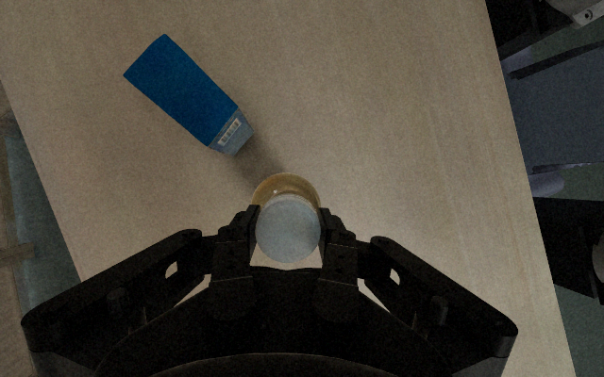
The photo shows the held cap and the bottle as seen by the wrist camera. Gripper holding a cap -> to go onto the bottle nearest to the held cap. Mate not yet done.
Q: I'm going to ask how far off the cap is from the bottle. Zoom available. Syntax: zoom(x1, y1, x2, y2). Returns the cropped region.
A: zoom(220, 180, 340, 300)
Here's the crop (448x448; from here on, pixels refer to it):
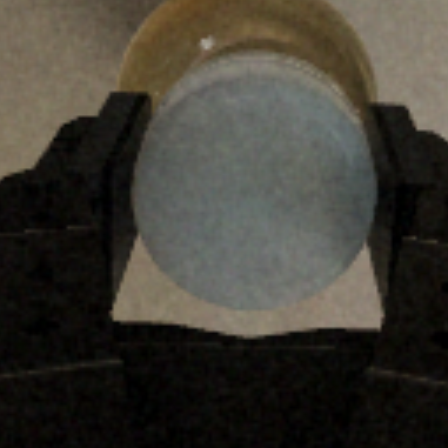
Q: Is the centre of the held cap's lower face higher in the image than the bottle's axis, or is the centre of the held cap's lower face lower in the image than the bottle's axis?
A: lower
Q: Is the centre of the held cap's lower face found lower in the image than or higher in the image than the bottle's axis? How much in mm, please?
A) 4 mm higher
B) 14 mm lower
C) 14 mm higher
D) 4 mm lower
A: D
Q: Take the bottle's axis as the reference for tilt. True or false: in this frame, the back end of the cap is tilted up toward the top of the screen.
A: False
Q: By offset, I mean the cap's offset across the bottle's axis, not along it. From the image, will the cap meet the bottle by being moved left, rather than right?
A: No
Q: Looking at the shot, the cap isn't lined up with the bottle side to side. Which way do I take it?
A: Right
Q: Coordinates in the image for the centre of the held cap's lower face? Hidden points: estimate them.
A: [256, 161]
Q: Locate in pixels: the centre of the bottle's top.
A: [261, 132]
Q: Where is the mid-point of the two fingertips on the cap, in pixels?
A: [257, 159]
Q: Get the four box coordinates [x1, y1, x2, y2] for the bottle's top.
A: [167, 39, 353, 224]
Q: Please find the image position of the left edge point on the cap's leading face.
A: [142, 161]
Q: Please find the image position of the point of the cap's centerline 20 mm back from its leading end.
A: [254, 199]
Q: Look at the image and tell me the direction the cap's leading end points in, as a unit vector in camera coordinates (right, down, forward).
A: [-0.05, -0.16, 0.99]
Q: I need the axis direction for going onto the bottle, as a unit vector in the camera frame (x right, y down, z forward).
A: [-0.12, -0.03, 0.99]
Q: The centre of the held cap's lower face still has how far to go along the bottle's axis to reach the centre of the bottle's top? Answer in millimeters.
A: Can't tell exactly when looking along the axis: about 0 to 13 mm. A look from the side would help.
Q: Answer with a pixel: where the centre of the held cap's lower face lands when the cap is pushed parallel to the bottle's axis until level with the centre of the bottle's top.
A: [254, 156]
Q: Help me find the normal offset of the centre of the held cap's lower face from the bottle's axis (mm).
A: 5 mm
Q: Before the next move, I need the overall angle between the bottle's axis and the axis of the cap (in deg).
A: 8 degrees
